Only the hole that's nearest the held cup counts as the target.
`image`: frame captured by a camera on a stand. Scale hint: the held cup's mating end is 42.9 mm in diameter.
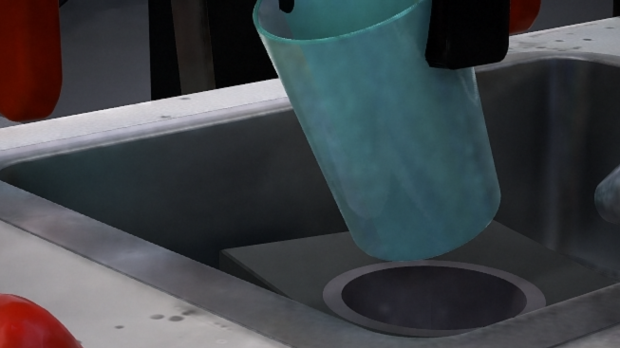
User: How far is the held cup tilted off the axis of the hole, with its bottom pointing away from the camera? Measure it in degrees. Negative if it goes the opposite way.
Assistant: 18
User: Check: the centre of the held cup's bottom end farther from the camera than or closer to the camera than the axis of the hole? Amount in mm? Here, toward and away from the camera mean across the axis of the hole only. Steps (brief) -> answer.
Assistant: Bottom at [426, 215], hole at [433, 296]
Gap along the axis ≈ 18.8 mm
Pushed straight in, it lands at [424, 287]
Its miss has a component of 8.9 px farther from the camera
Scale that way ≈ 1.35 px/mm
Offset = 8.9 / 1.35 = 6.6 mm
Answer: 6.6 mm farther
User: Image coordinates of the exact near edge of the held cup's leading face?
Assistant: [432, 259]
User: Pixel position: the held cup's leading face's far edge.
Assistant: [421, 173]
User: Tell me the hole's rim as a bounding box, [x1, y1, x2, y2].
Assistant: [341, 266, 526, 329]
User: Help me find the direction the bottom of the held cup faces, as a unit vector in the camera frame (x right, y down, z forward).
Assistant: [0.31, 0.79, 0.52]
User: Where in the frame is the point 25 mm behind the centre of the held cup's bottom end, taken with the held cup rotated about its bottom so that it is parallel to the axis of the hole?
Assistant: [429, 117]
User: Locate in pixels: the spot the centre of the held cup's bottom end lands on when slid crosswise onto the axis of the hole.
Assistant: [436, 223]
